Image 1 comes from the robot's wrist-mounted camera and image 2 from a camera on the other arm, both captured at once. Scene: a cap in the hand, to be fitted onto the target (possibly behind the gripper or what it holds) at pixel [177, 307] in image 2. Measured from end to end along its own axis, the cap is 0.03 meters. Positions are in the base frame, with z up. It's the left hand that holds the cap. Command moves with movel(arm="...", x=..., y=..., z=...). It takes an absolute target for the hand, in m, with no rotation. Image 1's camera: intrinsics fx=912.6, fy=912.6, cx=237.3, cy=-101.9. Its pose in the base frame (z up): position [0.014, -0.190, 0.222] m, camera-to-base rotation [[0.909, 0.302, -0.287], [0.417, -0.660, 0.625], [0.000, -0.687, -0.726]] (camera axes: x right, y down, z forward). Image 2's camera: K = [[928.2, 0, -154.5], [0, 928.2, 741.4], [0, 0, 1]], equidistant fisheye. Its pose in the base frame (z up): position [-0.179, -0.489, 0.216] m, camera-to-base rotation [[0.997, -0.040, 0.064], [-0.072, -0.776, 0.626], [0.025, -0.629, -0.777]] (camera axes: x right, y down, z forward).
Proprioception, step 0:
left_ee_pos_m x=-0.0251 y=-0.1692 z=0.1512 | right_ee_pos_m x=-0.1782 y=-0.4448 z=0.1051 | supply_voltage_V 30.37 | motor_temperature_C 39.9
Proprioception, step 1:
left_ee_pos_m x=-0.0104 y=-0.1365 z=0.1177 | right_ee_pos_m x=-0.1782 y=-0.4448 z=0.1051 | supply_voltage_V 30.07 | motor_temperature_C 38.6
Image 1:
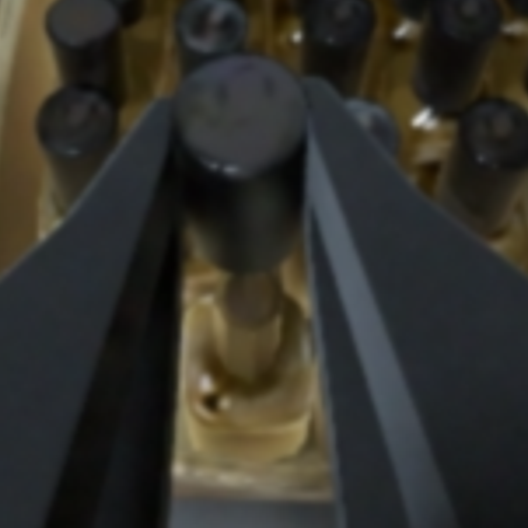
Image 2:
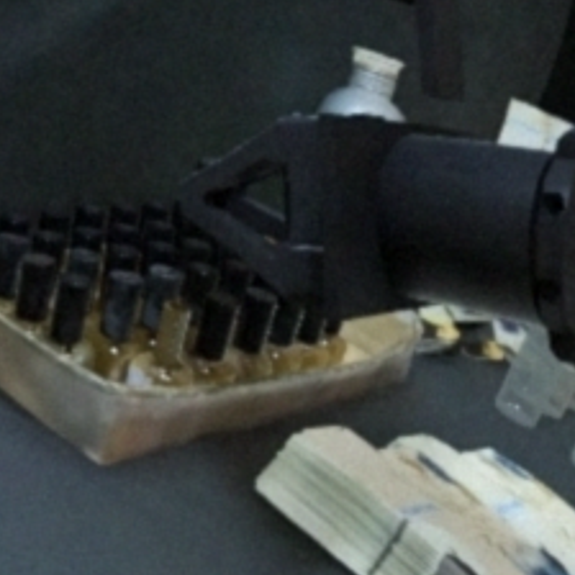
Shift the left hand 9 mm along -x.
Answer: movel(arm="left", x=-0.0194, y=-0.1365, z=0.1177)
